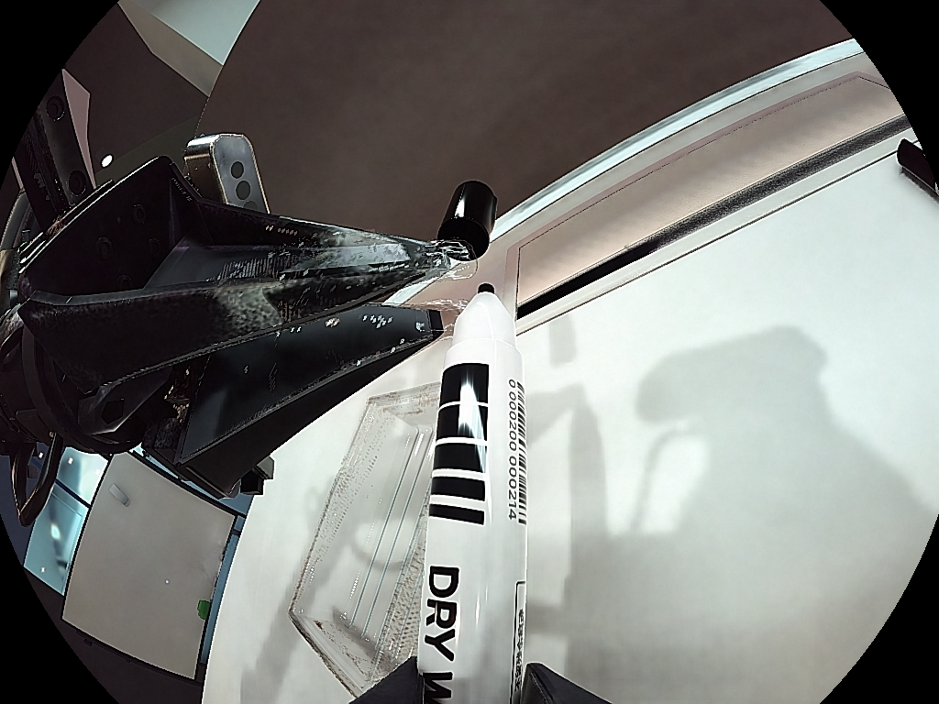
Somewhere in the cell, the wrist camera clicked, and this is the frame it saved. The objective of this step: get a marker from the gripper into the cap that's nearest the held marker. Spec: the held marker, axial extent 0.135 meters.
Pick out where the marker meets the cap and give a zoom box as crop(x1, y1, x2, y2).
crop(340, 180, 570, 410)
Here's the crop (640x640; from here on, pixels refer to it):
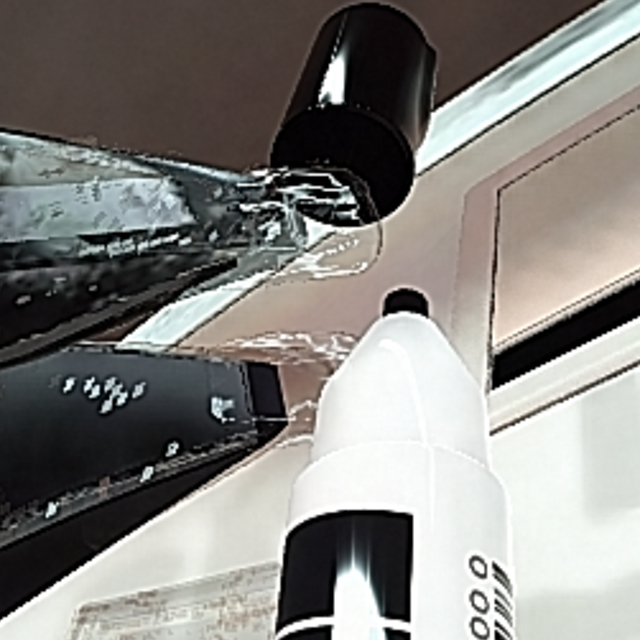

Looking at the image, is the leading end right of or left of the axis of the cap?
right

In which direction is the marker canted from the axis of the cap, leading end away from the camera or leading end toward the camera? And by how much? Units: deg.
toward, 5 deg

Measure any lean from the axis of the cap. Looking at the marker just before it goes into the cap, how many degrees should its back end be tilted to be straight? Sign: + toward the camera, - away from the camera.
+5°
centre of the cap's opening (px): [342, 168]
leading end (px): [406, 290]
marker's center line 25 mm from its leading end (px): [398, 531]
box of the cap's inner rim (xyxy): [277, 110, 407, 222]
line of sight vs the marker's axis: 42 deg
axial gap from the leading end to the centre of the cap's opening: 20 mm
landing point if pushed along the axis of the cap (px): [419, 175]
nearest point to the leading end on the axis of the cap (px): [313, 280]
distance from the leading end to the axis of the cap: 8 mm
